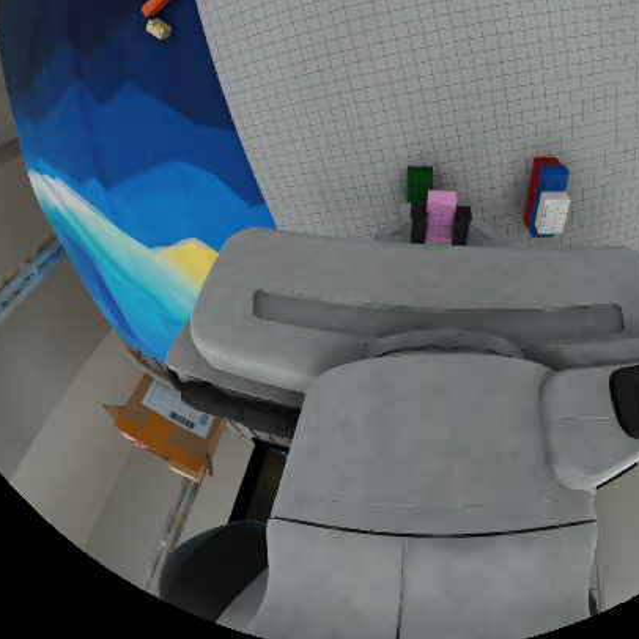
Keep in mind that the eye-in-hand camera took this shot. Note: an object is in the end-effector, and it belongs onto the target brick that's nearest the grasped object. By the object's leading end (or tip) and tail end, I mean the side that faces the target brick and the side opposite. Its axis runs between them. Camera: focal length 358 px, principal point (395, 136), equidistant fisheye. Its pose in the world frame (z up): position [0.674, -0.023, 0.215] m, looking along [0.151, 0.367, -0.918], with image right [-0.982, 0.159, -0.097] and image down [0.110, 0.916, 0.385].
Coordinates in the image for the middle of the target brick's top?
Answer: (419, 197)

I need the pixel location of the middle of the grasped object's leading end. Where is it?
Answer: (439, 211)

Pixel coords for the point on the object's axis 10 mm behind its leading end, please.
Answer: (439, 223)

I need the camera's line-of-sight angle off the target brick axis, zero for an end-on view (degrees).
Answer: 32°

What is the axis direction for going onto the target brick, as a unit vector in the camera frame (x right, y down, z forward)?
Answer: [0.10, -0.38, 0.92]

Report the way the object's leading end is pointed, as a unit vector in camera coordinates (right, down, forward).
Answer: [0.10, -0.51, 0.85]

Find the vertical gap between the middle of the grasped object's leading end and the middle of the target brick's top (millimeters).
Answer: 12.9 mm

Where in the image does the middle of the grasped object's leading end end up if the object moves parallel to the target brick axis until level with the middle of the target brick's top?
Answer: (439, 199)

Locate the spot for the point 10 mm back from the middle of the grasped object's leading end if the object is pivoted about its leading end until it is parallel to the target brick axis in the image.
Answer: (439, 221)

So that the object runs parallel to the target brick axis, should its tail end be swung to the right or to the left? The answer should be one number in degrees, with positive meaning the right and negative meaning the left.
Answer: 0

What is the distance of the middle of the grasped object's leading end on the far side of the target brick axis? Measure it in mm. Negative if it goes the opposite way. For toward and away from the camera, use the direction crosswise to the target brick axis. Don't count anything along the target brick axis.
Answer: 1.3

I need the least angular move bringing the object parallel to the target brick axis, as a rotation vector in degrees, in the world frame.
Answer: [8, -1, 0]

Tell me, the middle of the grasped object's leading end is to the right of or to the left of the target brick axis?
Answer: Right

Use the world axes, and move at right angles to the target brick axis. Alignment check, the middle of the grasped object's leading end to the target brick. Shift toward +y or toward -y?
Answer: -y

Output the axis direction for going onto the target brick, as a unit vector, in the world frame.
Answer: [0.00, 0.00, -1.00]

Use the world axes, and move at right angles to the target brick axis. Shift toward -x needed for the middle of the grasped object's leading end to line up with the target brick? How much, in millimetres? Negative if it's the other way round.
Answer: -12.2

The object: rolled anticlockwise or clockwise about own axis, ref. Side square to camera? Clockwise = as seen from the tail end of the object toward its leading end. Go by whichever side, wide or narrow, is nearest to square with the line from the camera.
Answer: Clockwise

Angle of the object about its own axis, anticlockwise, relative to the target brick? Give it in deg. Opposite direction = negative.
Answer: -3
